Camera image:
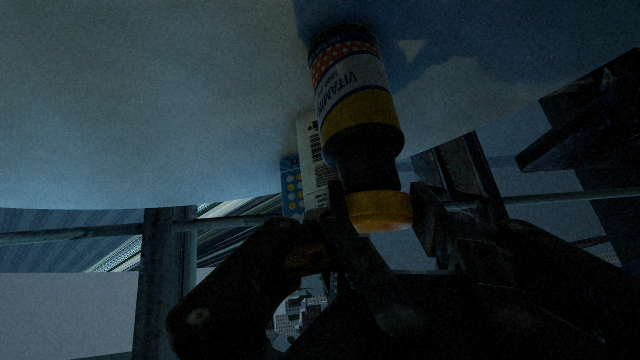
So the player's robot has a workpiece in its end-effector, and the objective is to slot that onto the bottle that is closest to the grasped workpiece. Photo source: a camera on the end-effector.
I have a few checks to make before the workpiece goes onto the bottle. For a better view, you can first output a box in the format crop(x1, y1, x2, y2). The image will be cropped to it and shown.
crop(320, 140, 430, 250)
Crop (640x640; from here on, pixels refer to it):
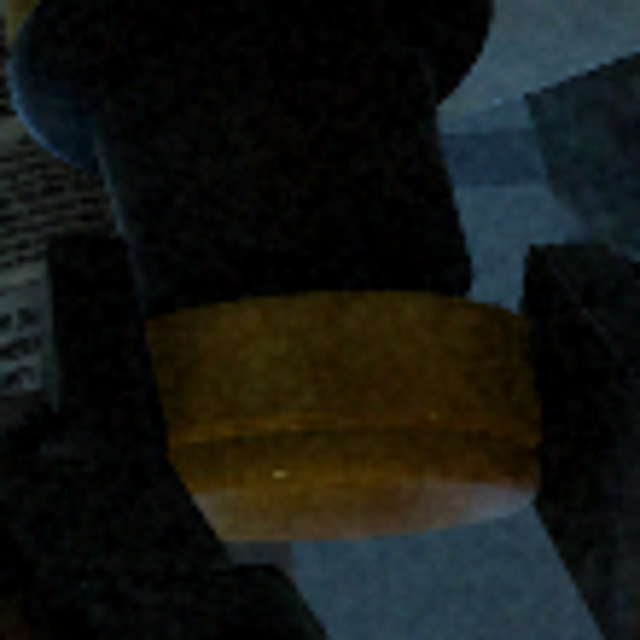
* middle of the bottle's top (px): (304, 311)
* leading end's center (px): (308, 349)
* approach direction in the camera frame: [-0.12, -0.91, 0.41]
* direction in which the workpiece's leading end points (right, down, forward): [-0.03, -0.96, 0.29]
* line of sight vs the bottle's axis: 70°
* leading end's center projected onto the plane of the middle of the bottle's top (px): (300, 312)
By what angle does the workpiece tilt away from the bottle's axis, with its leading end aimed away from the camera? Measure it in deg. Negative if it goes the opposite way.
-6
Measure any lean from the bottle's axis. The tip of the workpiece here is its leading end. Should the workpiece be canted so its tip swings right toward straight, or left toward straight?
Left
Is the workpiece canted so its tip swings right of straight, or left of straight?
Right
